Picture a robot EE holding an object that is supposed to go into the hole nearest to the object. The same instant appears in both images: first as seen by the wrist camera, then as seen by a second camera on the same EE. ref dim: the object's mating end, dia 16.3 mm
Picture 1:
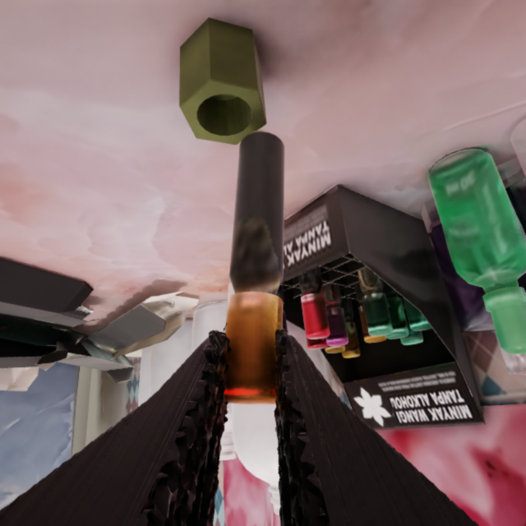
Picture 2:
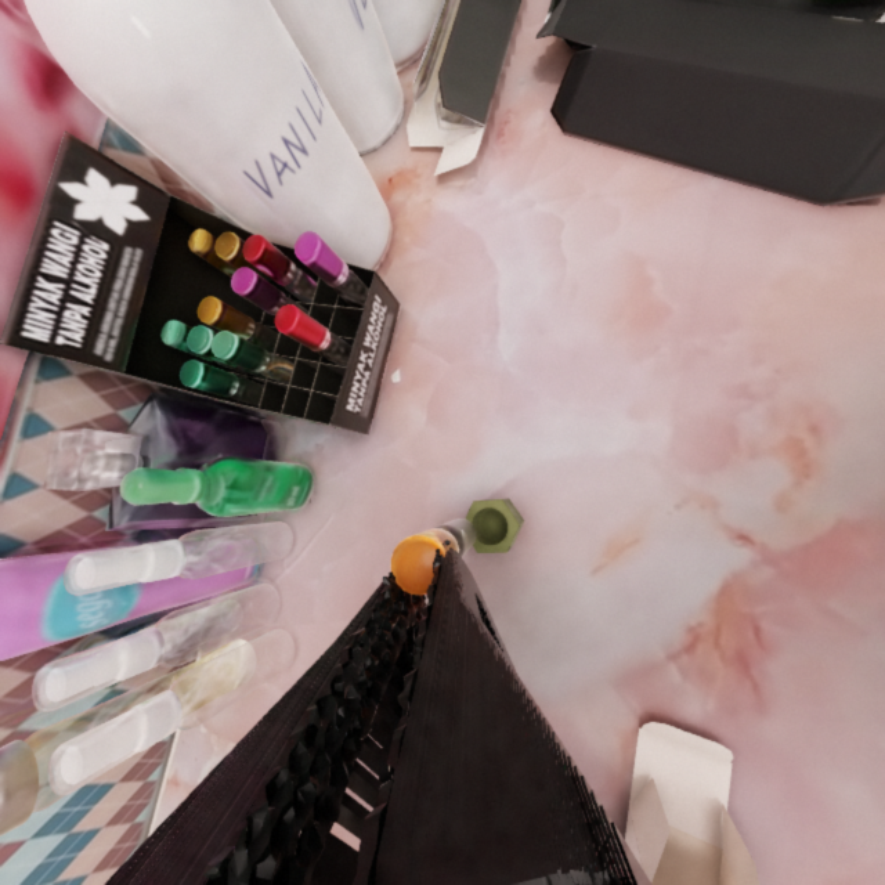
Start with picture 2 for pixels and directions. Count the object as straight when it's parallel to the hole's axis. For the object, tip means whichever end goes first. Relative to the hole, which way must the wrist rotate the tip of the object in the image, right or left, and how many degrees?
Right, 7 degrees
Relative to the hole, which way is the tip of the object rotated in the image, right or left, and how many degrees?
Left, 7 degrees
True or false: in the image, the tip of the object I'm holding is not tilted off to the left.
False
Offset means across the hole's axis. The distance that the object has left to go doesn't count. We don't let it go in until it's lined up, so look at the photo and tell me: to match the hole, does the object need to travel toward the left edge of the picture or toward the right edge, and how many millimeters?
Toward the right edge, 12.7 mm
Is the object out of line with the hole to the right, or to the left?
left
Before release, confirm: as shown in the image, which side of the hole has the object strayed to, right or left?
Left
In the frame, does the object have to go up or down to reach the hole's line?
It has to go up in the frame.
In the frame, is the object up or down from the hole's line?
It's down from the line in the frame.
